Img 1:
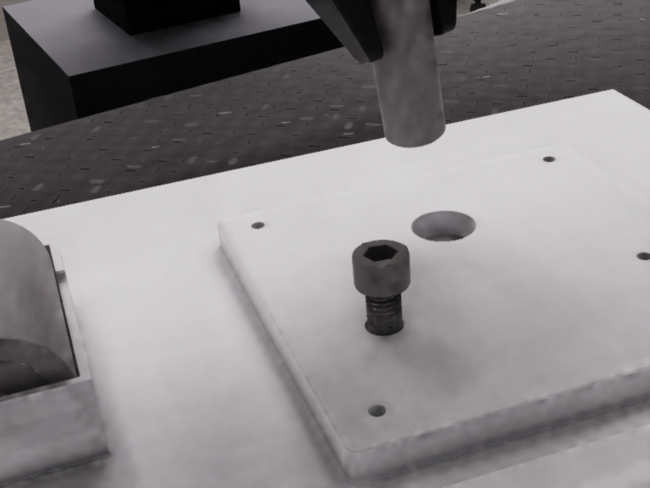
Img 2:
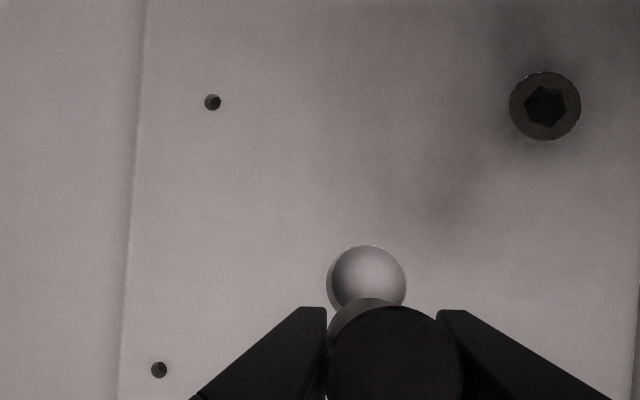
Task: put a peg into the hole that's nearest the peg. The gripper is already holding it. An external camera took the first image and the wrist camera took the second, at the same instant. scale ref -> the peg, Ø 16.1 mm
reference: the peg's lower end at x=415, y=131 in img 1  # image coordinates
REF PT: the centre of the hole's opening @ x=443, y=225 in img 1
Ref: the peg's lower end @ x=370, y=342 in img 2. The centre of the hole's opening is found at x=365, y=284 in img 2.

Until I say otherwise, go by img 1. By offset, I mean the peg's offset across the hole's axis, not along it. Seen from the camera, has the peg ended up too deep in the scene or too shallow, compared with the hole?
Too deep
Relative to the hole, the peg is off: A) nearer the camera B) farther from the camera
B
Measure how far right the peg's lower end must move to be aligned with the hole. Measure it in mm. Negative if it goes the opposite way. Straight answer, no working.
6.6
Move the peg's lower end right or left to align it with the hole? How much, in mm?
Right, 6.6 mm
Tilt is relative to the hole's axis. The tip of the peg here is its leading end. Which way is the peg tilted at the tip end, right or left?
Right
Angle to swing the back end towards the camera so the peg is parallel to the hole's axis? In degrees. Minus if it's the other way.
-9.4
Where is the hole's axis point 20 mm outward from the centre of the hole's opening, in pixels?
x=441, y=157
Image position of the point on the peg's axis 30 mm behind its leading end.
x=399, y=29
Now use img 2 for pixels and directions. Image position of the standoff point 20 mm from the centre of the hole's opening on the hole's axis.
x=354, y=295
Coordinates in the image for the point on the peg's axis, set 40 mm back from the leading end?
x=387, y=367
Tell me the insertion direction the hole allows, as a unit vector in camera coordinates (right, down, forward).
[0.17, 0.01, 0.99]
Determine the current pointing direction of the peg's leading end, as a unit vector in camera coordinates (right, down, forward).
[0.01, 0.11, 0.99]
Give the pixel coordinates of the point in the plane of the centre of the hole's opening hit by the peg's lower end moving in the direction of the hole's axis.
x=381, y=321
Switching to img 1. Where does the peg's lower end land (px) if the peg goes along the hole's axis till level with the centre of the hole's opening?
x=418, y=217
